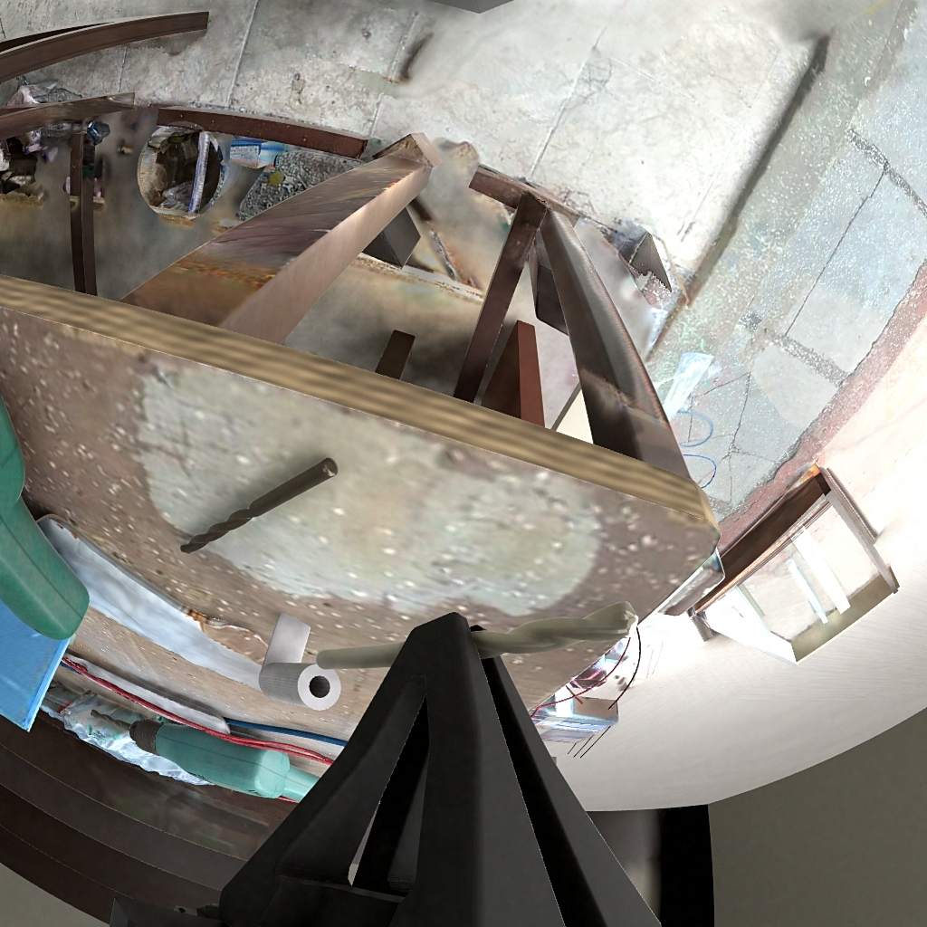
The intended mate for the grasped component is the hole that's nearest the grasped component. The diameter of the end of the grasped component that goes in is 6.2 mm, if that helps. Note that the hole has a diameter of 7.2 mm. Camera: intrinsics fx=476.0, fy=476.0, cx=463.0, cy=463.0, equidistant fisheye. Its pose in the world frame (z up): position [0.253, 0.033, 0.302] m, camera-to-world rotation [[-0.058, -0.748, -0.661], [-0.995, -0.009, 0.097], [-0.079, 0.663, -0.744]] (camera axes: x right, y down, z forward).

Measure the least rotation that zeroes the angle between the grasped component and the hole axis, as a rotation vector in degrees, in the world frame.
[-3, -2, 4]
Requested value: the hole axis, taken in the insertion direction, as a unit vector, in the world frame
[-0.68, 0.70, -0.23]
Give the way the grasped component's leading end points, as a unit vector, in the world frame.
[-0.62, 0.76, -0.17]
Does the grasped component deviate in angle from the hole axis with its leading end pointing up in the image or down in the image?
down
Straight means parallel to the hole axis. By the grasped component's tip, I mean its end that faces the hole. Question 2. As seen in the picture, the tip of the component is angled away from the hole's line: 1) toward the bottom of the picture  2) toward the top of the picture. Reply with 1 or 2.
1
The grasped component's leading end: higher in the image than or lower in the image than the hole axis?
higher
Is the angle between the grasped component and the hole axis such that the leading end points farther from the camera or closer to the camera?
closer
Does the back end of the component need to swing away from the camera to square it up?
No
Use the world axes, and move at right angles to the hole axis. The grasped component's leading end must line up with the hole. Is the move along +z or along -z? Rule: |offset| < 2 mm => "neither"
+z
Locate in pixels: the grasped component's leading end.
[324, 659]
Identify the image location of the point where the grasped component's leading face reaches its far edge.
[333, 660]
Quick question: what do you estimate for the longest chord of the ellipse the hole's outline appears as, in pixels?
23 px
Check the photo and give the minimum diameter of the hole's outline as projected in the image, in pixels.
21 px
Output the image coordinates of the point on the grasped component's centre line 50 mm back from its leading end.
[432, 650]
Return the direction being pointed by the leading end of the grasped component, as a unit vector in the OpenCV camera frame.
[-0.71, 0.35, 0.61]
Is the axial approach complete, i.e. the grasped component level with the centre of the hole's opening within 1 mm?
no
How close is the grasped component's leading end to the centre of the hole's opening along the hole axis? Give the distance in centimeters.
0.5 cm
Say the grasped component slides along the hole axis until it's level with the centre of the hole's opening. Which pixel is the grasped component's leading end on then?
[318, 659]
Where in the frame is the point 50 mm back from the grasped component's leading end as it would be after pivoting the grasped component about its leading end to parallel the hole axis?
[416, 656]
